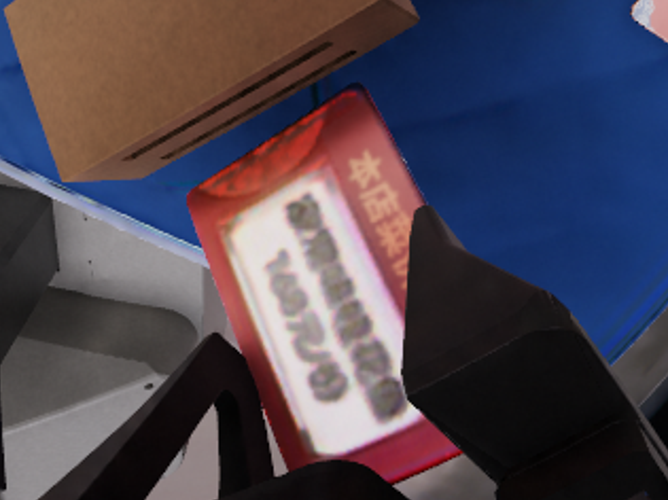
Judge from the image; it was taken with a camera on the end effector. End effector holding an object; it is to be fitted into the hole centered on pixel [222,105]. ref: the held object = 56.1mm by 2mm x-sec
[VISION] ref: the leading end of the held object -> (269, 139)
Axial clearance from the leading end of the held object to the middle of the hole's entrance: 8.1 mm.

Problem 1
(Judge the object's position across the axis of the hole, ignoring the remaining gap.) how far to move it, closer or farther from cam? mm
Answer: closer, 19.1 mm

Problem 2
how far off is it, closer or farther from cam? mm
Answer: farther, 19.1 mm

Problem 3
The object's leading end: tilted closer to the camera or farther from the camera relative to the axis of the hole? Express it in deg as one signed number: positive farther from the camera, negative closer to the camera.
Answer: 16

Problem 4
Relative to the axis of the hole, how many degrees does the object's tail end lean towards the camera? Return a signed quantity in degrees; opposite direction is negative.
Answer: 16

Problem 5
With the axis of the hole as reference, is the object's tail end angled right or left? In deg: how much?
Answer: left, 1°
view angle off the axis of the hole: 76°
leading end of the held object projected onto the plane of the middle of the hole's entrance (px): (256, 111)
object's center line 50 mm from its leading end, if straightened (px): (353, 322)
